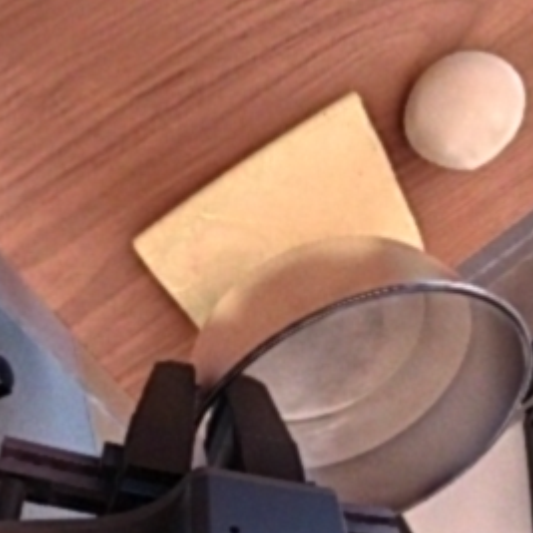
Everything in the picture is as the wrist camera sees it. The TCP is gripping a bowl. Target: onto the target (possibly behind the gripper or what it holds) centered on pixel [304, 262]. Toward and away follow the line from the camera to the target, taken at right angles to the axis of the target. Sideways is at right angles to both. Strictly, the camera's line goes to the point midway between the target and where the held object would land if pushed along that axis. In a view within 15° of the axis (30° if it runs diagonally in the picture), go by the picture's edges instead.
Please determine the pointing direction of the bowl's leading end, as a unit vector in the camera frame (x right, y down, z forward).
[-0.21, -0.64, 0.74]

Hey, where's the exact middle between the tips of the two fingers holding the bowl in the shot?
(200, 391)

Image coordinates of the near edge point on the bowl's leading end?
(251, 272)

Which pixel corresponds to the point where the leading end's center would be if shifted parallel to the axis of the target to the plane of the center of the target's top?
(275, 286)

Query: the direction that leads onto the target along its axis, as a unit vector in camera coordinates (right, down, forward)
[-0.31, -0.51, 0.80]

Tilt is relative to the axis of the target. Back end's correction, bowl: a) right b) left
a

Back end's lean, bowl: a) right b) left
b

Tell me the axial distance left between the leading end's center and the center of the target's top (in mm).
43.7

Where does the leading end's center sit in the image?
(320, 339)

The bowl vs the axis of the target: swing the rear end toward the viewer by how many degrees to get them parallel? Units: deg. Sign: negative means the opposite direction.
2.8
